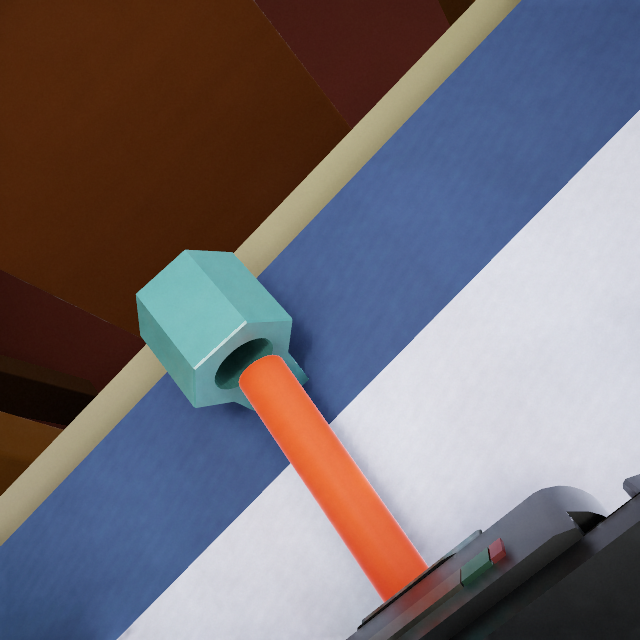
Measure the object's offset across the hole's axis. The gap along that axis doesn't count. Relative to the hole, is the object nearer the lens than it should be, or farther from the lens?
Farther
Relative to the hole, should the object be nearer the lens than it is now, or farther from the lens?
Nearer
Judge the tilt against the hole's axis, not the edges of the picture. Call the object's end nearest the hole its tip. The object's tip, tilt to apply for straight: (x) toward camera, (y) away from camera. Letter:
y
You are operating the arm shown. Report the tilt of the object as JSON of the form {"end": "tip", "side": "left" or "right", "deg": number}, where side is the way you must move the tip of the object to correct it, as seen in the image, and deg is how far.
{"end": "tip", "side": "left", "deg": 5}
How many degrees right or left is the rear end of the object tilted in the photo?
5° left.
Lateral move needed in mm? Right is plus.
-1.9 mm
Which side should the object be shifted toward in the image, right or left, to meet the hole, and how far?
Left, 1.9 mm
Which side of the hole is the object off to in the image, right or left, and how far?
Right, 1.9 mm
